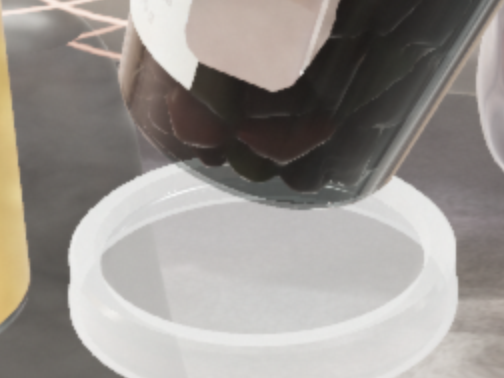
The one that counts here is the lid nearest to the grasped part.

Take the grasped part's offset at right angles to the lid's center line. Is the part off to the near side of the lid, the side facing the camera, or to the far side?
far
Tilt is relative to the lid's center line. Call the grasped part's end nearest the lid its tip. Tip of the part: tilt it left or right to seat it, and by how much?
Right by 19.1°
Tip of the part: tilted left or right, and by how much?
Left by 19.1°
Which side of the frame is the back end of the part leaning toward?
Right
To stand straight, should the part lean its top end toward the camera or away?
away
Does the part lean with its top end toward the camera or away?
toward
